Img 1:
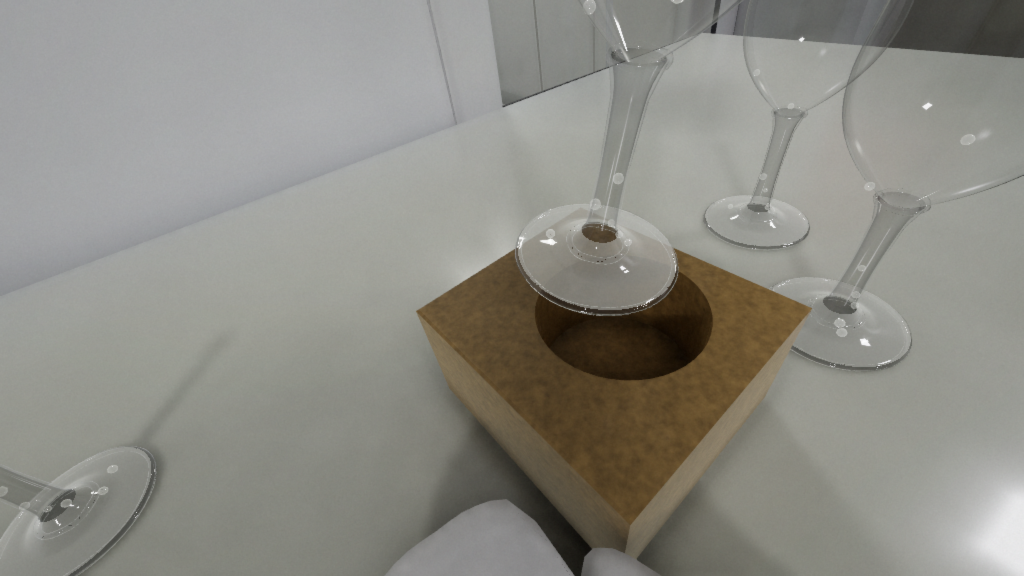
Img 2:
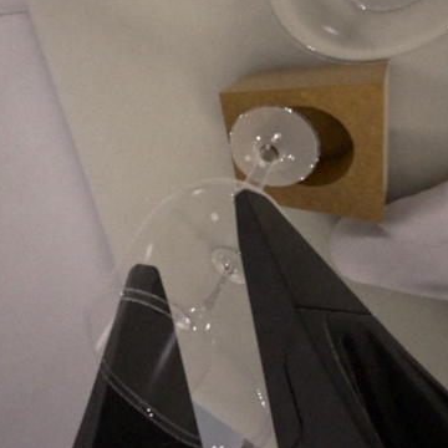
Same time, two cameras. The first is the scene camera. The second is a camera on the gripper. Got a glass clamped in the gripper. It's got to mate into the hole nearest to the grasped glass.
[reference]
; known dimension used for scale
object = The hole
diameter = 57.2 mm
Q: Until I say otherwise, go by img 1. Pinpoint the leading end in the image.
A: [594, 255]
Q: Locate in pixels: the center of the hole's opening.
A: [619, 308]
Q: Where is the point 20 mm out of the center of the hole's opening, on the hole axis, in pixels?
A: [622, 262]
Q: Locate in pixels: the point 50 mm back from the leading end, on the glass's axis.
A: [625, 113]
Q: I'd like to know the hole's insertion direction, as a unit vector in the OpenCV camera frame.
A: [0.14, 0.73, 0.67]
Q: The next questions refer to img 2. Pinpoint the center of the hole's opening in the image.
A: [303, 148]
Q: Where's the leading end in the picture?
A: [271, 146]
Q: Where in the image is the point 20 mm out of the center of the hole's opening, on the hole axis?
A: [294, 163]
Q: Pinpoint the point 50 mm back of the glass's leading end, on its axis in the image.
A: [253, 187]
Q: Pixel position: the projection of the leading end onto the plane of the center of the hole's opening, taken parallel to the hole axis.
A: [277, 139]
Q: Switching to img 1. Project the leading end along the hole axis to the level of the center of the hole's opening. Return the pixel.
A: [594, 278]
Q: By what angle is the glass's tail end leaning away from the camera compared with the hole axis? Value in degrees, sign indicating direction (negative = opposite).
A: -3
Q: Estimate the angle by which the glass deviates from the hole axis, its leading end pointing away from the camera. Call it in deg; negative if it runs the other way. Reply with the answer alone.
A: +3
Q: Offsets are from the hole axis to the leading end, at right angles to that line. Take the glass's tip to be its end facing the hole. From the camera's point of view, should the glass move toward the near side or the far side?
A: Toward the near side.
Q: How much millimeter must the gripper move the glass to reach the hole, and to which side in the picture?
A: 9 mm to the right
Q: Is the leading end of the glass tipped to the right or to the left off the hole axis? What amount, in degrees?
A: left, 9°
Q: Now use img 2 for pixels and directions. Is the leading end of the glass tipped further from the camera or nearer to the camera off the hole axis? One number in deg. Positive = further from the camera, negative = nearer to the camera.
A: +8
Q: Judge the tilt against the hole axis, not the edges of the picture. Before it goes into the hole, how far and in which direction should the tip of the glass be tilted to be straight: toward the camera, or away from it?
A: 8° toward the camera
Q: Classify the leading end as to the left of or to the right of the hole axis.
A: left
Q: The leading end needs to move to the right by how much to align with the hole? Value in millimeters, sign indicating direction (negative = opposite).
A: +17
